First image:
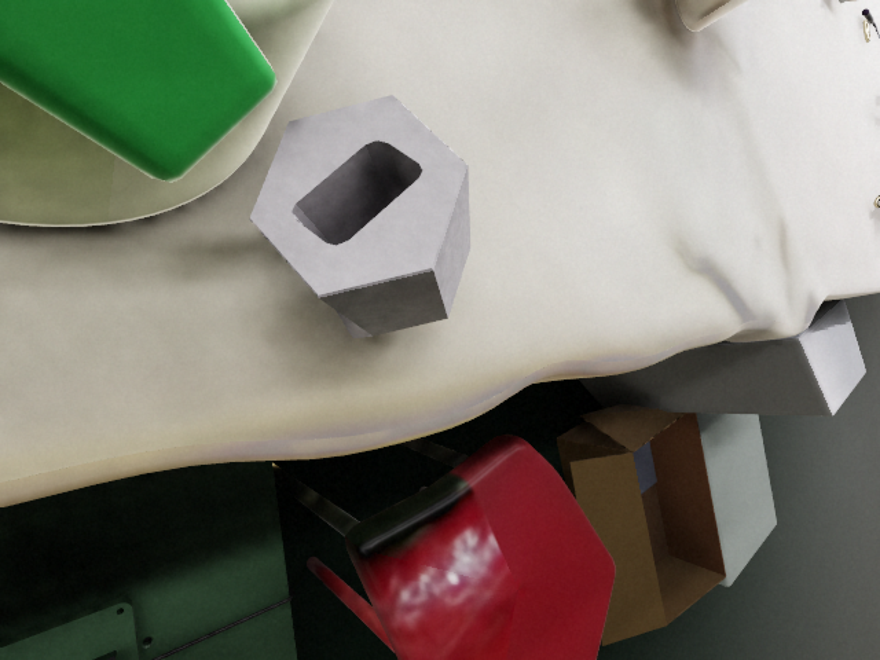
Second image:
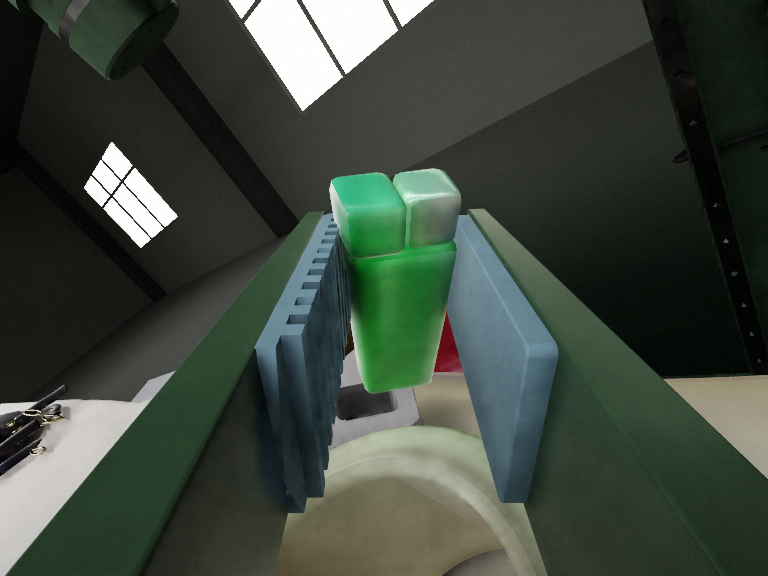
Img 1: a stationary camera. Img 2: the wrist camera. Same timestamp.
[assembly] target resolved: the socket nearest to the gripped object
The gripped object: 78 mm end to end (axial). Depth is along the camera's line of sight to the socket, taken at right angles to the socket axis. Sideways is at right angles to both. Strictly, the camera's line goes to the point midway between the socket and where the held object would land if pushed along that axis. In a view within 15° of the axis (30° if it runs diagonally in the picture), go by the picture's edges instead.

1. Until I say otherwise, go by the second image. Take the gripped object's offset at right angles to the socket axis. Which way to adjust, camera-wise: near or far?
Far.
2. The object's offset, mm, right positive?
12 mm
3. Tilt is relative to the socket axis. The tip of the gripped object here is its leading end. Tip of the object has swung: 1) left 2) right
1
